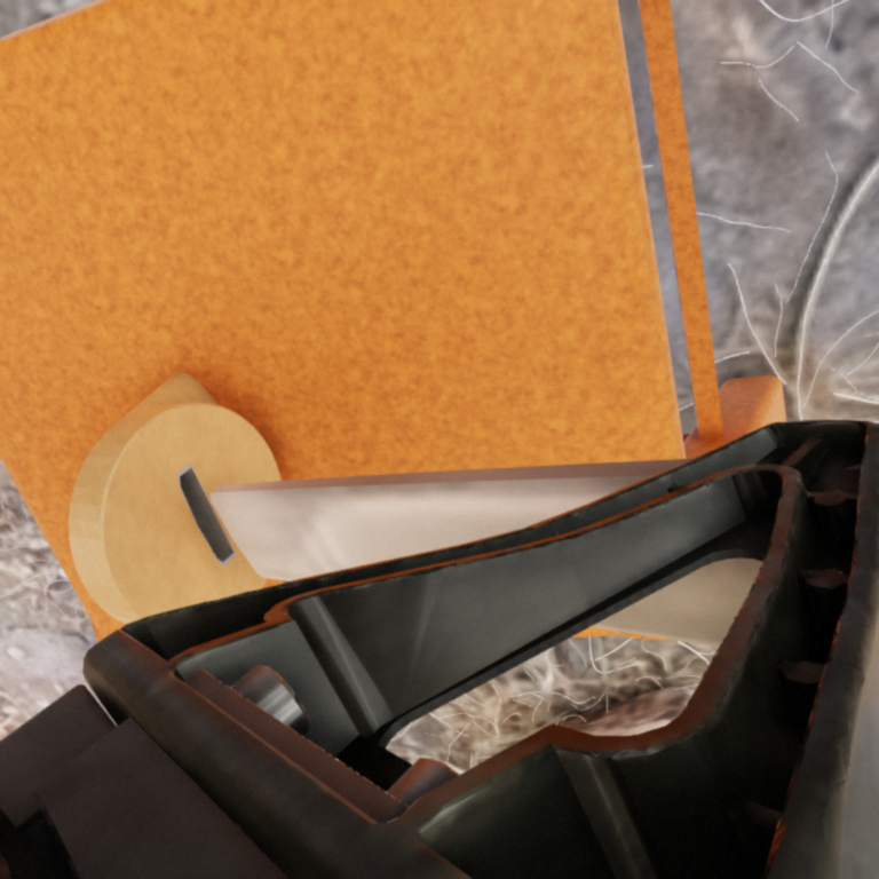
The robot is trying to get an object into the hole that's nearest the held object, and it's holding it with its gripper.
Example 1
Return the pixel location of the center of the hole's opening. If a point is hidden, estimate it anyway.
(205, 517)
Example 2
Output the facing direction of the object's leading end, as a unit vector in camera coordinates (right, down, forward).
[-0.65, 0.06, 0.76]
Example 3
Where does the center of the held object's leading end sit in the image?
(239, 533)
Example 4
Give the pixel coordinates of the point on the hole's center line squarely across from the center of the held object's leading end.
(241, 520)
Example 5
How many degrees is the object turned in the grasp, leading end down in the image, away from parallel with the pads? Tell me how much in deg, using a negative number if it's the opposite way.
0
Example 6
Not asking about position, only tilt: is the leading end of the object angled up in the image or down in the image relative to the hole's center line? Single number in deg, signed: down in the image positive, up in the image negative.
0
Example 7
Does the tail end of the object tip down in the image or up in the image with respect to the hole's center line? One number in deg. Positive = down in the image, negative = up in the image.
0
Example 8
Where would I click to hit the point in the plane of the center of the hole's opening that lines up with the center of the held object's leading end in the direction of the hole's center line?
(204, 530)
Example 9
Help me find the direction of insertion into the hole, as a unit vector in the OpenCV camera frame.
[-0.85, 0.01, 0.53]
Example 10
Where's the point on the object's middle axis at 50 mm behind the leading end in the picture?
(340, 540)
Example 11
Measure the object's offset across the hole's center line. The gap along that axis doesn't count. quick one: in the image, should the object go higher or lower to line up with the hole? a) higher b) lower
a
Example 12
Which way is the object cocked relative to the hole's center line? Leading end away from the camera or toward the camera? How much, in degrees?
Away, 18°
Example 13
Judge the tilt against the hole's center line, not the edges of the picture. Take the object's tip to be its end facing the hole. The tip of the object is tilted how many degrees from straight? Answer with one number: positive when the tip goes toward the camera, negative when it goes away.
-18°
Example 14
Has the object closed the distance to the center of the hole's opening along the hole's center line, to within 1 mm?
No
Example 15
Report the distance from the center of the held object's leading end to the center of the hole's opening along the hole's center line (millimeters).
14.1 mm
